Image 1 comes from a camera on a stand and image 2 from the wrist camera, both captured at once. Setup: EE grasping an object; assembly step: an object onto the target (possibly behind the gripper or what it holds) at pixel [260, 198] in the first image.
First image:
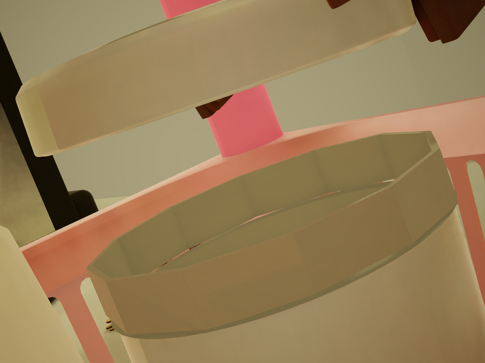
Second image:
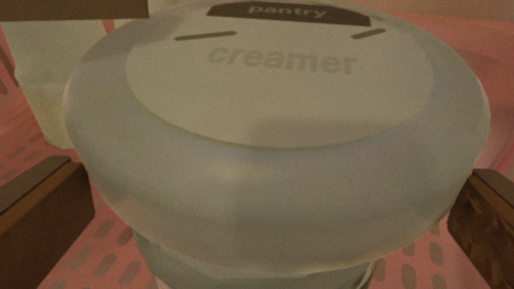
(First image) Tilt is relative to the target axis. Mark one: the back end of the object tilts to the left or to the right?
right
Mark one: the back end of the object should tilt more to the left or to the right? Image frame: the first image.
left
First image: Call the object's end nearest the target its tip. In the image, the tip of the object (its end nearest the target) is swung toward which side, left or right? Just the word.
left
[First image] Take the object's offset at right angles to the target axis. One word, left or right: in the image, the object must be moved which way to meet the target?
left
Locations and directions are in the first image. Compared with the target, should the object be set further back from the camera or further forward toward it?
Further forward
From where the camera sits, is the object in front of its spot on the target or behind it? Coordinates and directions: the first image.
behind
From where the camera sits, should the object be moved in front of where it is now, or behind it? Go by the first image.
in front
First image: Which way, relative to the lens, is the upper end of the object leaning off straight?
Away from the lens
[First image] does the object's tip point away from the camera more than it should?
no
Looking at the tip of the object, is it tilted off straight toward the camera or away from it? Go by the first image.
Toward
